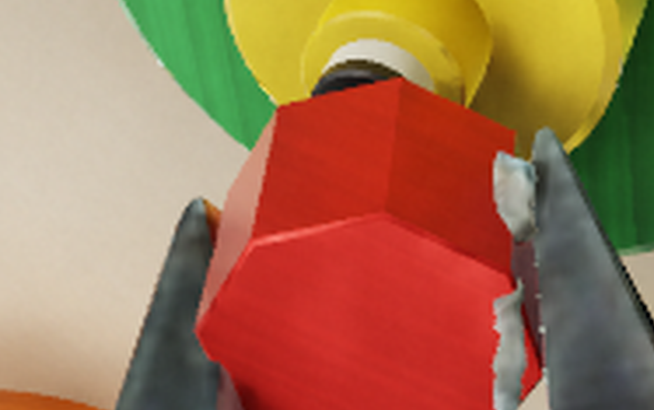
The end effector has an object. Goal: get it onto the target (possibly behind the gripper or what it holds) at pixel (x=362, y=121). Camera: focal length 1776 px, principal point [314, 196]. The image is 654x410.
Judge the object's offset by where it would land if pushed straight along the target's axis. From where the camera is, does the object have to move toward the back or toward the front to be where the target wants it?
front
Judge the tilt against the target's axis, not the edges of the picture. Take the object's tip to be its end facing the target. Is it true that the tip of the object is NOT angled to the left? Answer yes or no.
no
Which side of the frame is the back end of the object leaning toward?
Right
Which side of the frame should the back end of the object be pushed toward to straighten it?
Left
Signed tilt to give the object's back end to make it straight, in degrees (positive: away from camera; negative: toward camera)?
+8°
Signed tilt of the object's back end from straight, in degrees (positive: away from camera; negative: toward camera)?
-8°
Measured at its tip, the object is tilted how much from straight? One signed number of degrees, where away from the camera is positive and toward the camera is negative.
+8°
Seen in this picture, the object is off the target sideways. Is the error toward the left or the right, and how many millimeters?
Toward the right, 4 mm
